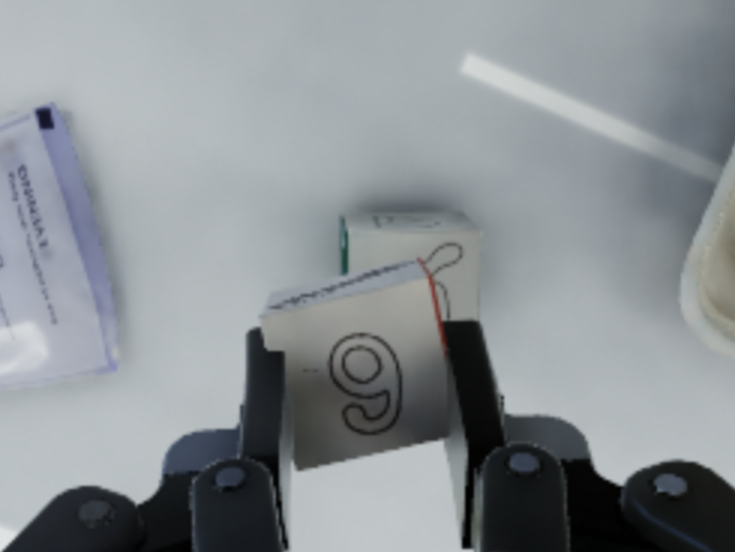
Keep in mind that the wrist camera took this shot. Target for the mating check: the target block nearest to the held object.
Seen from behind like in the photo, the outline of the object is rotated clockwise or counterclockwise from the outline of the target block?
counterclockwise
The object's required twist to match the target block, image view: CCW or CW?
CW
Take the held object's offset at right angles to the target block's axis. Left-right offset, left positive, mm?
13.8 mm
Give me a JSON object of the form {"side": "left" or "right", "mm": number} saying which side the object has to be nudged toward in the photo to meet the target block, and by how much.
{"side": "right", "mm": 13.8}
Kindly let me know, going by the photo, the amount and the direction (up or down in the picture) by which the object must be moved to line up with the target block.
Up, 2.1 mm
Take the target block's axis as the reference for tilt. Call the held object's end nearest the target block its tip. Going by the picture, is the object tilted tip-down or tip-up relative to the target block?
tip-down
